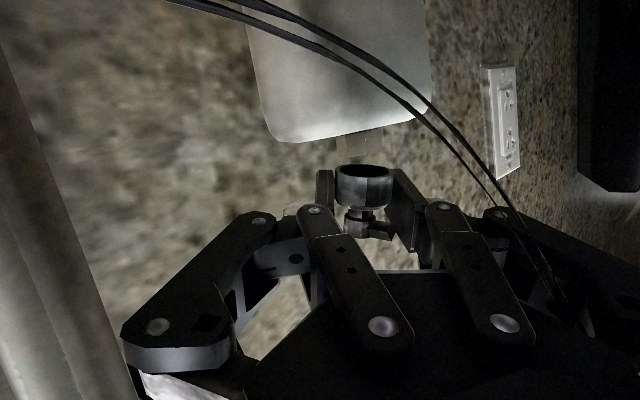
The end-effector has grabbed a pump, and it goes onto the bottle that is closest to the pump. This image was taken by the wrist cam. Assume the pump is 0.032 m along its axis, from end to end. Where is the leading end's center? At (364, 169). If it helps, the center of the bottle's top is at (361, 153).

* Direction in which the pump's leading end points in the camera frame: [0.04, -0.93, -0.36]
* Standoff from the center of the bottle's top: 7.6 mm
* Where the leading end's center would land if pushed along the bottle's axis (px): (361, 151)
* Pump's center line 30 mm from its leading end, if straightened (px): (373, 234)
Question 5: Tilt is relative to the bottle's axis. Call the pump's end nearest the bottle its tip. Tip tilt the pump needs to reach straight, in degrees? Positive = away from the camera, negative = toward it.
+7.3°
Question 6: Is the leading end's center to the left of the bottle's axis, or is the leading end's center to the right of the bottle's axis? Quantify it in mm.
Right, 0.1 mm
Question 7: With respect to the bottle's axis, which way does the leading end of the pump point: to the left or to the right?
Right
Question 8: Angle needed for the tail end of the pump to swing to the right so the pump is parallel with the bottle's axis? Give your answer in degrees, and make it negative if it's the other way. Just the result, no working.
12.5
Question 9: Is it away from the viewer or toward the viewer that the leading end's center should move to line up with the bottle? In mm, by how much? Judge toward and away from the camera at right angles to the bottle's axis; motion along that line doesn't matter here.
Can't tell exactly from this view: somewhere between 18.0 mm toward and 2.0 mm toward. I'd look again from closer, or from another side.
